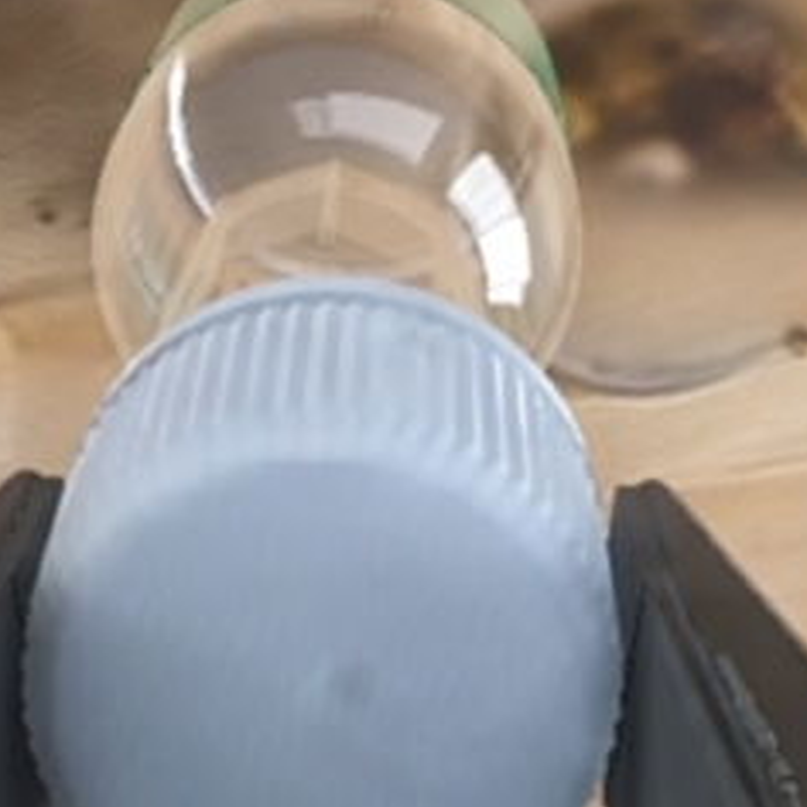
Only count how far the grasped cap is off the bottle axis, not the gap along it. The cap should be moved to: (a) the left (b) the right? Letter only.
a

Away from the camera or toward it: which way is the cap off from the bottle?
toward

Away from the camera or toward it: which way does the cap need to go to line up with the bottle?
away

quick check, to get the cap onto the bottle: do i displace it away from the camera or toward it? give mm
away from the camera, 6.0 mm
